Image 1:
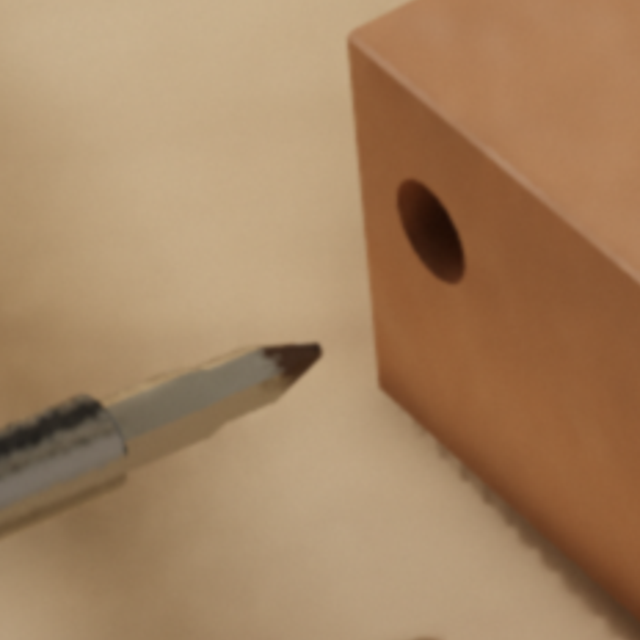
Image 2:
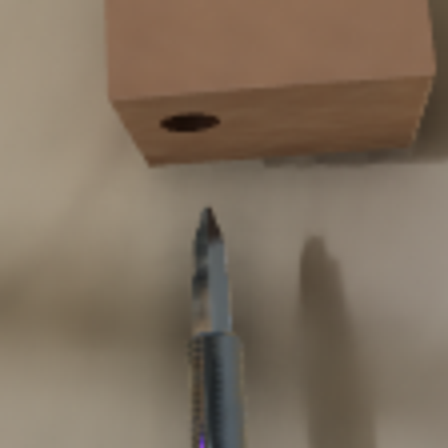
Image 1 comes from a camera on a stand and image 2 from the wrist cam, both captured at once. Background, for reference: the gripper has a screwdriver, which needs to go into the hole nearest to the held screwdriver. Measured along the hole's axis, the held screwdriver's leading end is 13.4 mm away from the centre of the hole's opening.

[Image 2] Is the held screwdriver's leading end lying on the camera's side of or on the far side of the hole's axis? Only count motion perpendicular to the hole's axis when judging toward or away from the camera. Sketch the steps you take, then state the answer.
Image 2: leading end at [207, 208], hole at [189, 123]
Image 1: leading end at [317, 349], hole at [430, 231]
Let g be the gap along the axis, d the offset away from image 2's camera, and s the offset to the right in image 2
s ≈ 2.1 mm
In image 2 it looks 14.1 mm out along the axis: 0.95 g + 0.3 d = 14.1
In image 1 it looks 4.5 mm across the axis (down is positive): 0.63 d + 0.77 s = 4.5
Solving: g = 13.4 mm, d = 4.6 mm
Final answer: Far side
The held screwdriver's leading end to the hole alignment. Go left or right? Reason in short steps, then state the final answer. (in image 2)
Leading end at [207, 208], hole at [189, 123]
Gap along the axis ≈ 13.4 mm
Pushed straight in, it lands at [203, 130]
Its miss has a component of 12.9 px right
Scale that way ≈ 6.05 px/mm
Offset = 12.9 / 6.05 = 2.1 mm
Final answer: Left
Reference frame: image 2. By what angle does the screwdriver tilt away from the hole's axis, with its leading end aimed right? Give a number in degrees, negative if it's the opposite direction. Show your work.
Leading end at [207, 208]
30 mm back along its center line: [216, 389]
If it were straight, that would be at [219, 390]
The difference has a component of 3.0 px left
At about 6.28 px/mm, that's 3.0 / 6.28 = 0.5 mm
Its back end leans asin(0.5 / 30) = 1° that way, so its leading end points right
Final answer: +1
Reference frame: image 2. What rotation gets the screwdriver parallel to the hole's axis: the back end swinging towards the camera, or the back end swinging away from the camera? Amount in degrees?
Away, 5°
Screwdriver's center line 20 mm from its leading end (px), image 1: [120, 433]
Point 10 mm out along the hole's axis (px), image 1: [335, 281]
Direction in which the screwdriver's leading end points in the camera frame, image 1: [0.81, -0.35, 0.47]
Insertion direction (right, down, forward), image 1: [0.81, -0.42, 0.41]
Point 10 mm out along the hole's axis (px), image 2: [193, 182]
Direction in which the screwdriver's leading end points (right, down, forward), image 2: [-0.06, -0.97, 0.25]
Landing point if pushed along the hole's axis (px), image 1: [445, 282]
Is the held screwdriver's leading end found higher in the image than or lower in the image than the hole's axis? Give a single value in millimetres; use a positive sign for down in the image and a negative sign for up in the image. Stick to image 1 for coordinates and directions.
+4.5
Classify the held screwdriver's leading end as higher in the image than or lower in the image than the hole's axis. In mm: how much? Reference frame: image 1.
Lower, 4.5 mm
